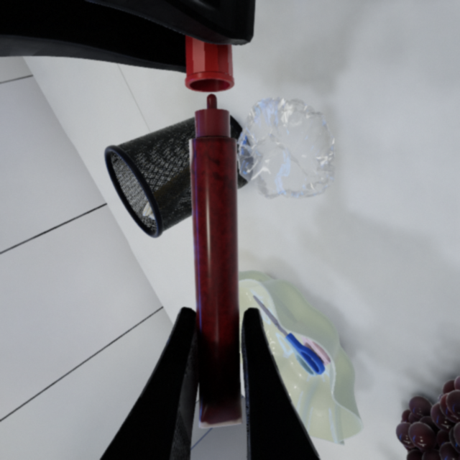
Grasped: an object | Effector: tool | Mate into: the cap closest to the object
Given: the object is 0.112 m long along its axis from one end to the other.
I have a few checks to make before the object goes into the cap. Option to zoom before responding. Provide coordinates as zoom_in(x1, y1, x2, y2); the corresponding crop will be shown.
zoom_in(120, 50, 310, 240)
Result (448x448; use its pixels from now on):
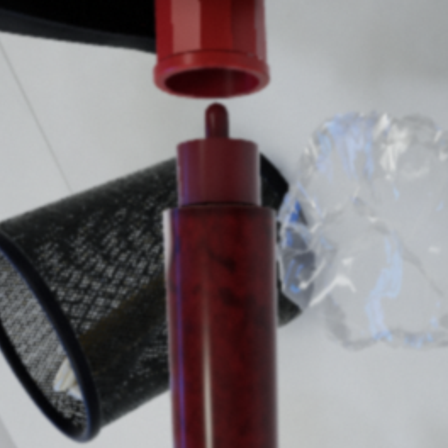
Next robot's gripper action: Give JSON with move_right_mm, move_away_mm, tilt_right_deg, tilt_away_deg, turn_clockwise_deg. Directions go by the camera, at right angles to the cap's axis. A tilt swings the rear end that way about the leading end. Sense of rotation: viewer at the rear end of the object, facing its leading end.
{"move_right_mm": -0.4, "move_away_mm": -0.1, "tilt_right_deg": 1, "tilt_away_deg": 1, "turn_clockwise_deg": 0}
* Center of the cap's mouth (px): [212, 83]
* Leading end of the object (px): [216, 103]
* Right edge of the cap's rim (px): [259, 82]
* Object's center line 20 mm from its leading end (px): [221, 266]
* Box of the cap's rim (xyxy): [164, 68, 259, 96]
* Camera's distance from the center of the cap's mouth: 9.8 cm
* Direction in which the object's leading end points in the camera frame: [-0.02, -0.99, -0.17]
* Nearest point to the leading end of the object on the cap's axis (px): [213, 102]
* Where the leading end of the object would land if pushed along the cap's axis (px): [215, 83]
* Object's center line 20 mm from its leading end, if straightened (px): [222, 266]
